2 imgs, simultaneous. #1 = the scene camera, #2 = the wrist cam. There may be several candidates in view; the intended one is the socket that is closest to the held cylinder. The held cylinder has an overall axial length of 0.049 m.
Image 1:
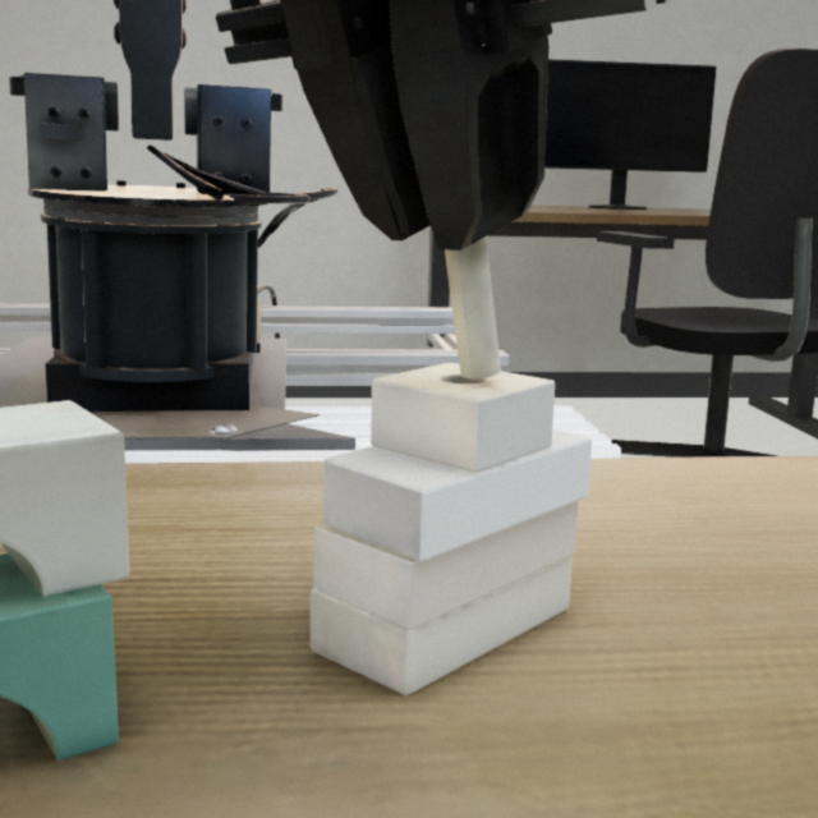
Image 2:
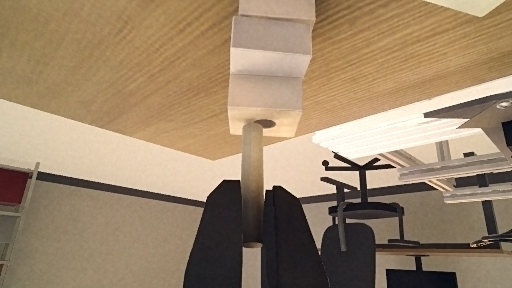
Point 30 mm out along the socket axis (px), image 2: (262,193)
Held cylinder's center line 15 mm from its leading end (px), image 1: (472,305)
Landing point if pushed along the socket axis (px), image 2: (252,123)

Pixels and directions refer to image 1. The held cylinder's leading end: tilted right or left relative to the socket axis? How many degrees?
9° right

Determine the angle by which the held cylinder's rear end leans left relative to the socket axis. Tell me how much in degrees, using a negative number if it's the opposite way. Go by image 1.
+9
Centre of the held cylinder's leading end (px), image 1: (480,371)
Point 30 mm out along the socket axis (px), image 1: (468,241)
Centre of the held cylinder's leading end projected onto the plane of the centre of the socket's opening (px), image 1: (480,382)

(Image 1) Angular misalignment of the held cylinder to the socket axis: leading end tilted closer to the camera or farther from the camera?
Farther

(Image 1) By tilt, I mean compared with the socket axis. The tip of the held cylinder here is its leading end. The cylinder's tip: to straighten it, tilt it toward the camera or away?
Toward, by 9°.
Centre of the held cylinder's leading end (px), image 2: (252,128)
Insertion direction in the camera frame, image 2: [0.04, -0.94, 0.34]

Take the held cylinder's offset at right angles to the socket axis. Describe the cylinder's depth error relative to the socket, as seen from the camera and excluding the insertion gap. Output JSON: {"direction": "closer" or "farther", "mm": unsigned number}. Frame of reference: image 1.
{"direction": "closer", "mm": 3.2}

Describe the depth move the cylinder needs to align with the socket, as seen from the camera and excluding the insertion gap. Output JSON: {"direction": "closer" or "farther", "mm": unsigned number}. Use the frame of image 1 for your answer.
{"direction": "farther", "mm": 3.2}
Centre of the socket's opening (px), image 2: (264,124)
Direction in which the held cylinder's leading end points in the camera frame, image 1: [0.14, 0.92, 0.36]
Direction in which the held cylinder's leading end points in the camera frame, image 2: [0.00, -0.85, 0.53]
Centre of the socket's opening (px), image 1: (462,379)
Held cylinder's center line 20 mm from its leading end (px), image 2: (252,170)
